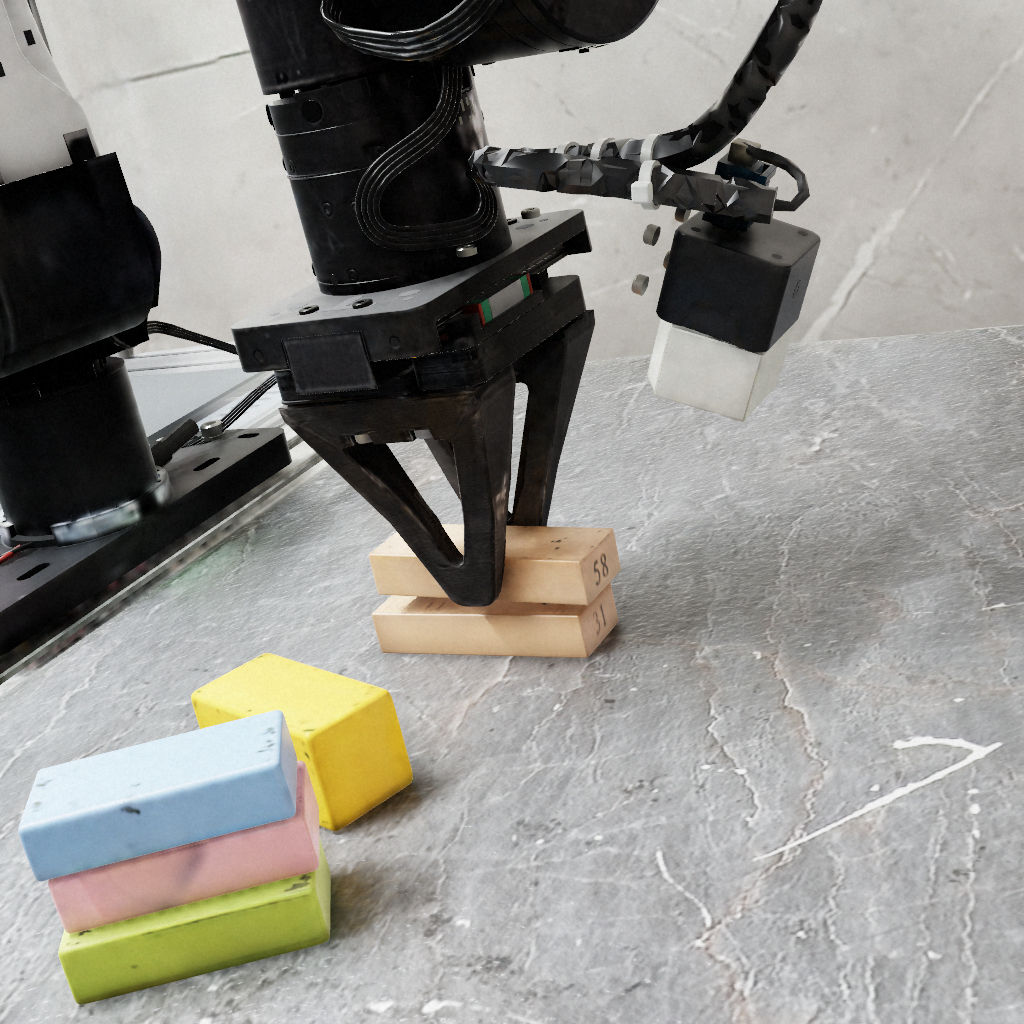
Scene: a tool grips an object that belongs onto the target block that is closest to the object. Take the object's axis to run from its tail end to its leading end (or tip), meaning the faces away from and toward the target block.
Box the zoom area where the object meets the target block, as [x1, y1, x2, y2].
[270, 390, 750, 870]
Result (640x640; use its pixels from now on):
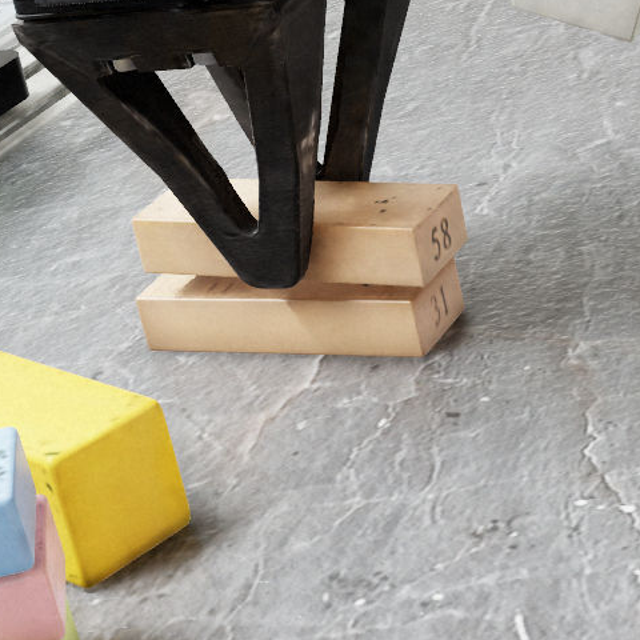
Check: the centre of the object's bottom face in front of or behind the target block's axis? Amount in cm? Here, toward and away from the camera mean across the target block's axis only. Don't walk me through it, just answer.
In front, 0.6 cm
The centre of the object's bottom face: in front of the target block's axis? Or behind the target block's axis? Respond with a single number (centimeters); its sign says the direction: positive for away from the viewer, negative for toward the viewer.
-0.6
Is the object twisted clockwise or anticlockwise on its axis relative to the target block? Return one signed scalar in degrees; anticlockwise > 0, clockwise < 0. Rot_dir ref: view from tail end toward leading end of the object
-1.2
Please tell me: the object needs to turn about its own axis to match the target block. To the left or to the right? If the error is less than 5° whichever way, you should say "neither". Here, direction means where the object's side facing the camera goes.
neither
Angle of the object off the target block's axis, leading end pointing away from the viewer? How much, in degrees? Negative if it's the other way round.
1.0
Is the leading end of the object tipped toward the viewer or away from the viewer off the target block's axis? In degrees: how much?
Away, 1.0°
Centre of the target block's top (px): (291, 276)
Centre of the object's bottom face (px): (303, 257)
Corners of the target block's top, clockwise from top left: (131, 299), (183, 253), (456, 252), (411, 301)
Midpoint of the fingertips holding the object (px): (299, 246)
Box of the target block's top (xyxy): [131, 252, 456, 301]
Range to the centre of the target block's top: 49.8 cm
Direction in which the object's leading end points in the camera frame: [0.19, 0.92, 0.36]
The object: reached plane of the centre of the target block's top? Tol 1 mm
No
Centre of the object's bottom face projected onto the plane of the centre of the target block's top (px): (309, 281)
